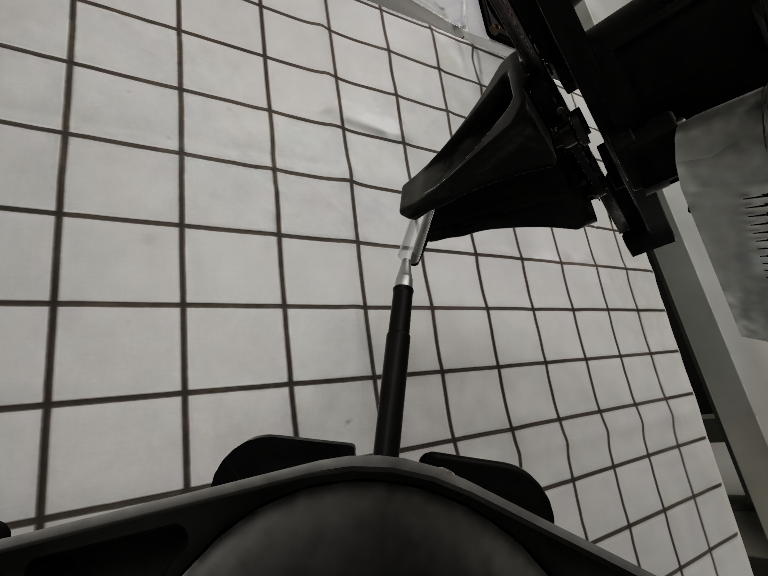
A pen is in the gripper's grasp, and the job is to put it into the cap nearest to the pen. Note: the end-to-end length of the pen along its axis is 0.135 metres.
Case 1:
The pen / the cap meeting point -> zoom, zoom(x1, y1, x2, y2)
zoom(340, 210, 440, 310)
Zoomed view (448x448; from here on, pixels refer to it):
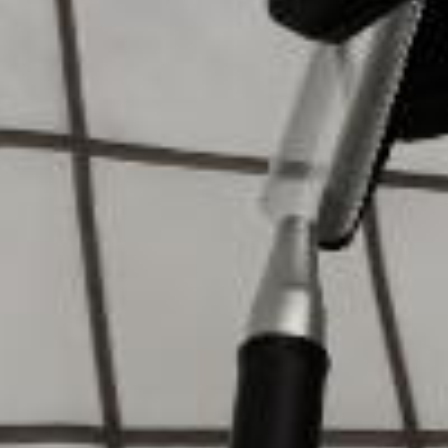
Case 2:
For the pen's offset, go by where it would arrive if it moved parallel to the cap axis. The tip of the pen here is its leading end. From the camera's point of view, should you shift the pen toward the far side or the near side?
The far side
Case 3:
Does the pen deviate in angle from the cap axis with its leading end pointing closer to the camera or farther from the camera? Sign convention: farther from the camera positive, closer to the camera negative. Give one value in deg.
3
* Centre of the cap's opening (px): (306, 211)
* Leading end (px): (297, 224)
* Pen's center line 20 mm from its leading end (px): (279, 400)
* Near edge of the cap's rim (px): (314, 186)
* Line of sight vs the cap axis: 55°
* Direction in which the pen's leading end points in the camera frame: [0.11, -0.83, 0.54]
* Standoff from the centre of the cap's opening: 4.1 mm
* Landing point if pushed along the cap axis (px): (308, 190)
